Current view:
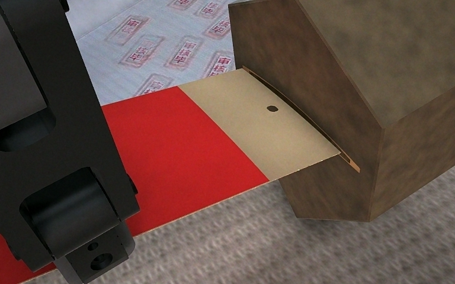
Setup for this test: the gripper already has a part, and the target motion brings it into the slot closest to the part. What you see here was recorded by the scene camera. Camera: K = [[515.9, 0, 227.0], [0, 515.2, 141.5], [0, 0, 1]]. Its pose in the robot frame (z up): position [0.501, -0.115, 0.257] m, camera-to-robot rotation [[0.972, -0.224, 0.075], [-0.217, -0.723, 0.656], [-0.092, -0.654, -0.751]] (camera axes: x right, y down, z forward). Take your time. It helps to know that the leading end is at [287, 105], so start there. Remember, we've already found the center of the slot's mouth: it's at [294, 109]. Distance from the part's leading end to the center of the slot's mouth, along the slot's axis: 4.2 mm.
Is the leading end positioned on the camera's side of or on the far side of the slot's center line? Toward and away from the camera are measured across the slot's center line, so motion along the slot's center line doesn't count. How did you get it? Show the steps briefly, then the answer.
Leading end at [287, 105], slot at [294, 109]
Gap along the axis ≈ 4.2 mm
Pushed straight in, it lands at [295, 101]
Its miss has a component of 4.4 px towards the camera
Scale that way ≈ 0.98 px/mm
Offset = 4.4 / 0.98 = 4.5 mm
Answer: Camera's side
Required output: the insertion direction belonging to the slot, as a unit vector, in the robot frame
[0.94, 0.34, 0.00]
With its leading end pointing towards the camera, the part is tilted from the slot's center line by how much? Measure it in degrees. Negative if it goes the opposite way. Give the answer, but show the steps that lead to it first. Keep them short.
If it were straight, the part would be seen about 65° from end-on
It's seen about 54° from end-on
Its rear end leans 65 - 54 = 11° towards the camera, so its leading end points away from the camera
Answer: -11
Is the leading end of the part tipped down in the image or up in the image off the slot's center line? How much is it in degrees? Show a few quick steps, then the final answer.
Leading end at [287, 105]
50 mm back along its center line: [189, 137]
If it were straight, that would be at [190, 158]
The difference has a component of 17.9 px up in the image
At about 2.47 px/mm, that's 17.9 / 2.47 = 7.2 mm
Its rear end leans asin(7.2 / 50) = 8° that way, so its leading end points down in the image
Answer: 8° down
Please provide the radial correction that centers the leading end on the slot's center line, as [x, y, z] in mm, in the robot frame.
[-0.1, 0.4, -5.5]
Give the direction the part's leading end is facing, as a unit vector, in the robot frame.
[0.91, 0.34, -0.24]
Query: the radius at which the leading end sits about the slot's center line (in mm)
5.5
